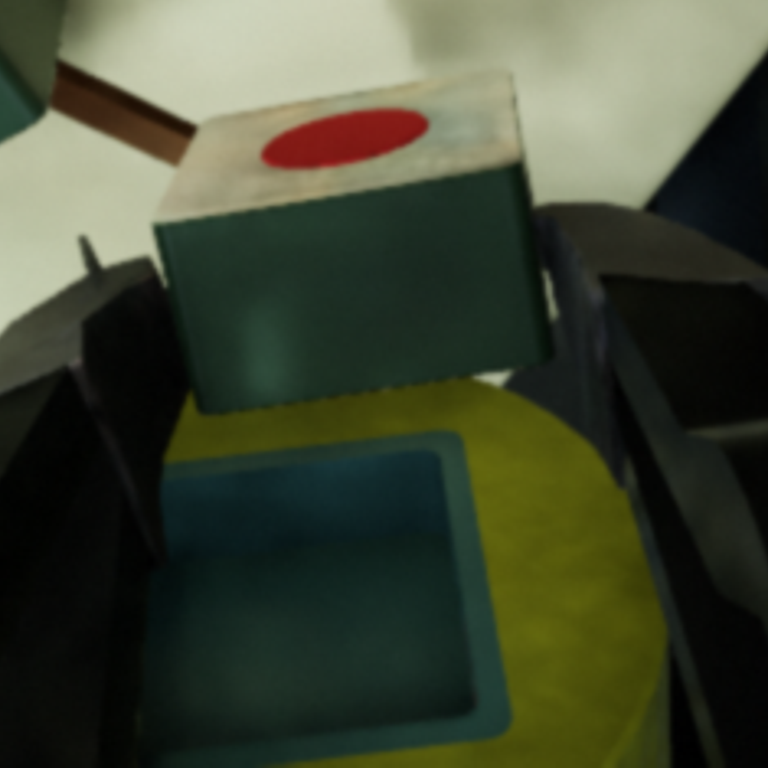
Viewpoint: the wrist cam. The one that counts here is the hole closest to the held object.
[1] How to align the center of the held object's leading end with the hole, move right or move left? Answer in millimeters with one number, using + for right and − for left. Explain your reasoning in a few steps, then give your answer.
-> Leading end at x=381, y=320, hole at x=276, y=590
Gap along the axis ≈ 20.8 mm
Pushed straight in, it lands at x=399, y=464
Its miss has a component of 139.4 px right
Scale that way ≈ 8.97 px/mm
Offset = 139.4 / 8.97 = 15.5 mm
Final answer: -15.5
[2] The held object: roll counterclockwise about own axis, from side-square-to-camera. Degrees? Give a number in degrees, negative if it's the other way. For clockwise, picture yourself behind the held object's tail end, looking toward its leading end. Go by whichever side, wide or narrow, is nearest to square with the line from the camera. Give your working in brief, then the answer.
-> Across its leading end, its midline runs from x=219, y=346 to x=547, y=294
Square to the camera, that would run from x=217, y=354 to x=545, y=287
So it's rolled about 7° clockwise
Final answer: -7
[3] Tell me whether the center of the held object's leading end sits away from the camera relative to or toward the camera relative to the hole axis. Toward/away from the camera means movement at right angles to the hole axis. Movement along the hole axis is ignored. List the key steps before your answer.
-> Leading end at x=381, y=320, hole at x=276, y=590
Gap along the axis ≈ 20.8 mm
Pushed straight in, it lands at x=399, y=464
Its miss has a component of 104.4 px away from the camera
Scale that way ≈ 6.29 px/mm
Offset = 104.4 / 6.29 = 16.6 mm
Final answer: Away
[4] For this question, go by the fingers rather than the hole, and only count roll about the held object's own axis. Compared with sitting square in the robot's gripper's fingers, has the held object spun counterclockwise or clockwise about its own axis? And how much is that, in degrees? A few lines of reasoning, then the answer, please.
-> Across its leading end, its midline runs from x=219, y=346 to x=547, y=294
Square in the fingers, that would run from x=218, y=348 to x=547, y=292
So it's rolled about 2° clockwise
Final answer: Clockwise, 2°
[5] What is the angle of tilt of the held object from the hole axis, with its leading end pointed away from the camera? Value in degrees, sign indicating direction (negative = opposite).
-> -14
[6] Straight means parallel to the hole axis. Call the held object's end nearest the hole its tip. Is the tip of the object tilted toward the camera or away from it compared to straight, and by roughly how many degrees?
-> Toward the camera, 14°
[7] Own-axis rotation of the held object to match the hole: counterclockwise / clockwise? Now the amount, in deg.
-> Counterclockwise, 5°
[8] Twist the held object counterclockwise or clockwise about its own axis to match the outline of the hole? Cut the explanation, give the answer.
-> Counterclockwise
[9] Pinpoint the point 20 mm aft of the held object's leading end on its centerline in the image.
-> x=346, y=150
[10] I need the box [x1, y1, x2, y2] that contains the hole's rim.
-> [79, 447, 480, 763]
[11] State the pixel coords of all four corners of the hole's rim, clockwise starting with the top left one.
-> x=107, y=487, x=438, y=447, x=480, y=714, x=79, y=763
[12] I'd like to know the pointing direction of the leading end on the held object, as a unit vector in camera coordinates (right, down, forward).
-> [0.19, 0.94, 0.27]
